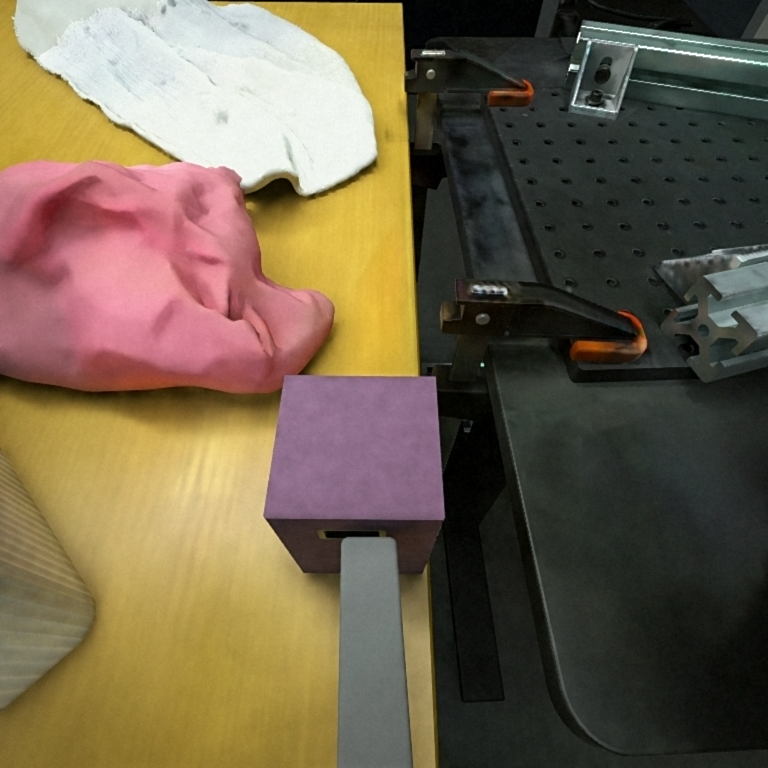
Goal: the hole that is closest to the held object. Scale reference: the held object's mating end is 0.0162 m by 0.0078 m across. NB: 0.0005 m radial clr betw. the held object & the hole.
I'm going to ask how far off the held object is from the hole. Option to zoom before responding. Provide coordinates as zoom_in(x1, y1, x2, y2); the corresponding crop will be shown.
zoom_in(210, 450, 510, 750)
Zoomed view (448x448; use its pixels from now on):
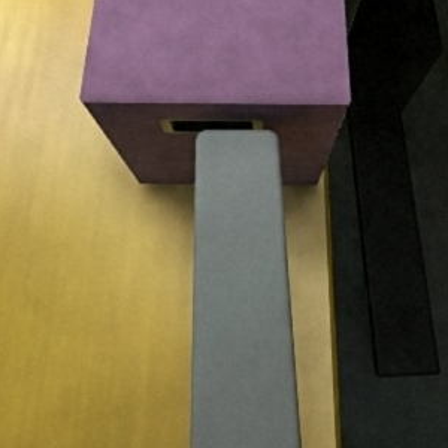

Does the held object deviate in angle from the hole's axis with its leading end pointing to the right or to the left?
left

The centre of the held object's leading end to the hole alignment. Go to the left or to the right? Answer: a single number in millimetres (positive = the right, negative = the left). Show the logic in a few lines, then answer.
Leading end at (236,136), hole at (212,126)
Gap along the axis ≈ 3.3 mm
Pushed straight in, it lands at (237,120)
Its miss has a component of 24.6 px to the right
Scale that way ≈ 4.85 px/mm
Offset = 24.6 / 4.85 = 5.1 mm
Answer: -5.1

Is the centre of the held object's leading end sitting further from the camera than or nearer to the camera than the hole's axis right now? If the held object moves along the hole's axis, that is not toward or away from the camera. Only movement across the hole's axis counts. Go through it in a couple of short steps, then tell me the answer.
Leading end at (236,136), hole at (212,126)
Gap along the axis ≈ 3.3 mm
Pushed straight in, it lands at (237,120)
Its miss has a component of 7.1 px nearer to the camera
Scale that way ≈ 1.32 px/mm
Offset = 7.1 / 1.32 = 5.4 mm
Answer: nearer

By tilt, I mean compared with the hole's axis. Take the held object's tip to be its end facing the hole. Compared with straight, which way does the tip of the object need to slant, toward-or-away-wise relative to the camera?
Toward the camera

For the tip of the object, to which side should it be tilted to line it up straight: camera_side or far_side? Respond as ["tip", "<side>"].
["tip", "camera_side"]
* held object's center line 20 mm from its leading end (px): (238,239)
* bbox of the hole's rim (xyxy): [169, 120, 253, 132]
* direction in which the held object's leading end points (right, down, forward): [-0.05, -0.65, 0.76]
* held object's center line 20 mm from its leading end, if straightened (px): (233,248)
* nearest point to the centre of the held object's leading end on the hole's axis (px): (211,143)
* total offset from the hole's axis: 7.4 mm
